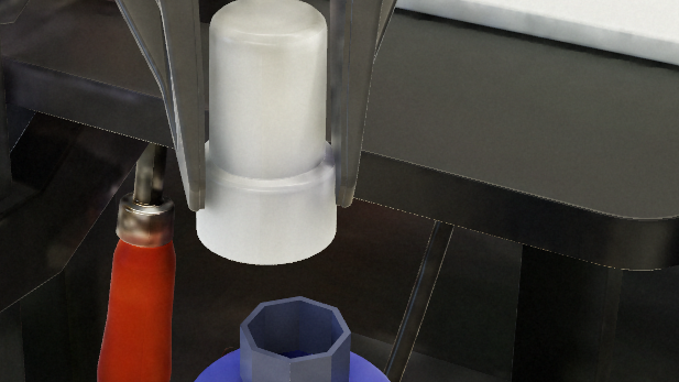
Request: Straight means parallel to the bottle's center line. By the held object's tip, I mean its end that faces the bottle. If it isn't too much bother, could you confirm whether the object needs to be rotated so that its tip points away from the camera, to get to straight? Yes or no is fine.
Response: Yes
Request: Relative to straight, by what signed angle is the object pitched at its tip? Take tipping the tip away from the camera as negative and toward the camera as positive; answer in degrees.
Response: +3.8°
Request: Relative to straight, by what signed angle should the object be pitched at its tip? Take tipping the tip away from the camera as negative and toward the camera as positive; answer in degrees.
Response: -3.8°
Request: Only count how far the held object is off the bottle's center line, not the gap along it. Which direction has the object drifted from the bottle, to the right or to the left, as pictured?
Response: It has drifted to the left.
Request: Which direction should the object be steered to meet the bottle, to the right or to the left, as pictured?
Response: It should be steered to the right.
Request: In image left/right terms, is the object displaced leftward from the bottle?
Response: Yes
